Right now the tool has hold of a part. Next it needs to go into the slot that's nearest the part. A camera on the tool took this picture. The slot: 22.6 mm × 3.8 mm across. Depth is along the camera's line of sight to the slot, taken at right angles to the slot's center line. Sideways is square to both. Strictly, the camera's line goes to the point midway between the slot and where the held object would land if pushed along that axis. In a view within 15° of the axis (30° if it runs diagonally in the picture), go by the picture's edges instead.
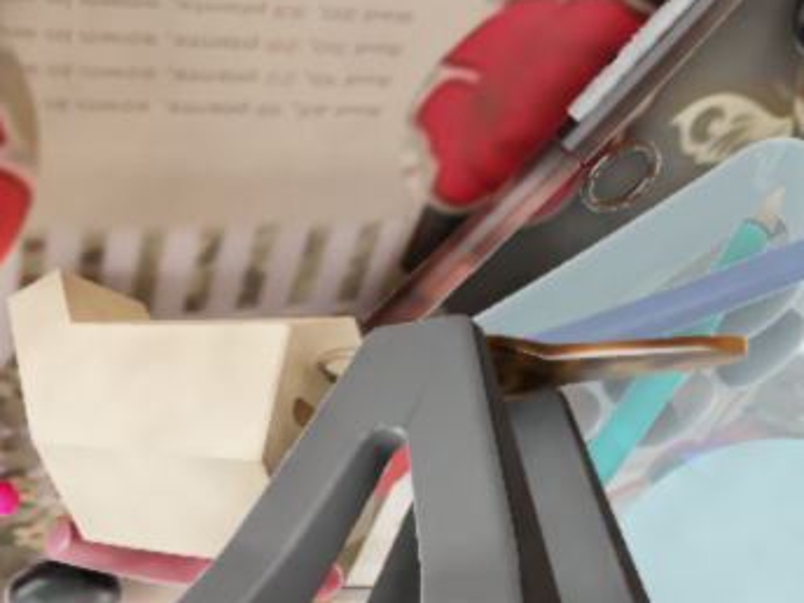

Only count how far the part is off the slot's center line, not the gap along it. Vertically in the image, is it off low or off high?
High
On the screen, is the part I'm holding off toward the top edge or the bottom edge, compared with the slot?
top
